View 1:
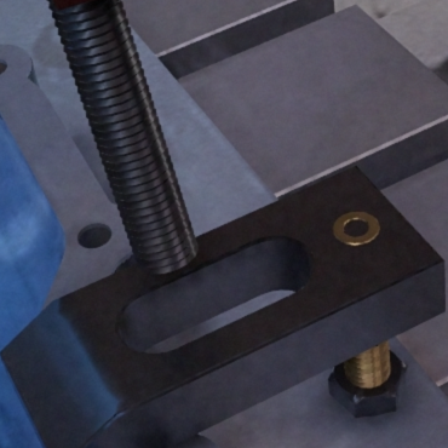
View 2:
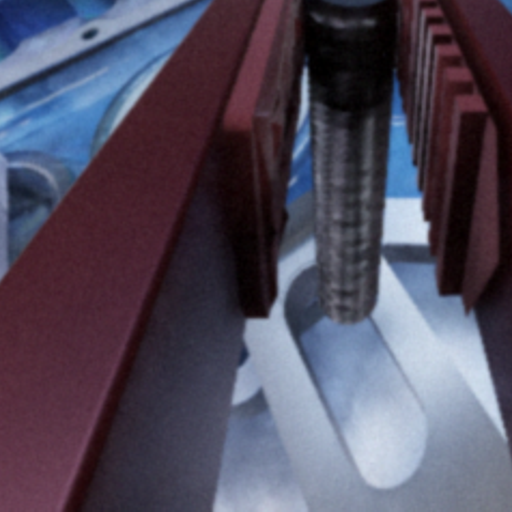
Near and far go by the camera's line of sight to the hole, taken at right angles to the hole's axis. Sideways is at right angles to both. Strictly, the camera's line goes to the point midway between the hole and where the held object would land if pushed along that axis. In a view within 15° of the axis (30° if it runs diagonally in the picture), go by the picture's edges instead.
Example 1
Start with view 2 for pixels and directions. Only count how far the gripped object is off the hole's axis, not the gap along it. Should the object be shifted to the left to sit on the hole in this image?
Yes

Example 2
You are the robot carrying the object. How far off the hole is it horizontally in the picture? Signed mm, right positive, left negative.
+7.0 mm

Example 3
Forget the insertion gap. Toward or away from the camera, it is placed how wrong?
Too far away from the camera

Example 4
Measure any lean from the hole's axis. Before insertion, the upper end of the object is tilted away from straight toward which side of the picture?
Right

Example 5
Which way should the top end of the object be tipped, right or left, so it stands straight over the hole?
It should be tipped left.
